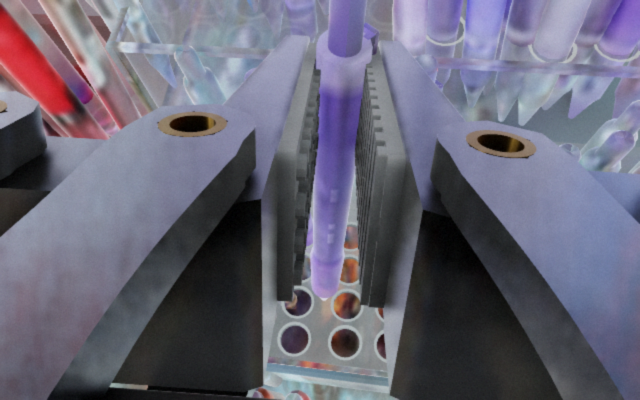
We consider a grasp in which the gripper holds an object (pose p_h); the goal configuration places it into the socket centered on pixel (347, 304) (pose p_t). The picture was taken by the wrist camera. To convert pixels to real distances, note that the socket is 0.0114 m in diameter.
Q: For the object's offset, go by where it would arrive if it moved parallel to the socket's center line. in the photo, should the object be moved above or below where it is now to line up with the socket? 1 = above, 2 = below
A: 2
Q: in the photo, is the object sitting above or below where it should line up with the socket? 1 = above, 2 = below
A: 1
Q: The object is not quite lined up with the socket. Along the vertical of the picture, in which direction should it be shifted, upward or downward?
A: Downward
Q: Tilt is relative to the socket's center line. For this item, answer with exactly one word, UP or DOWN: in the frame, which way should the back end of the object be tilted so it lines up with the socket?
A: DOWN
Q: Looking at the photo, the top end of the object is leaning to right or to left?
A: right
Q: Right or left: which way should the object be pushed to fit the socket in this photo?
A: It should be pushed to the right.
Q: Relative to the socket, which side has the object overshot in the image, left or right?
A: Left
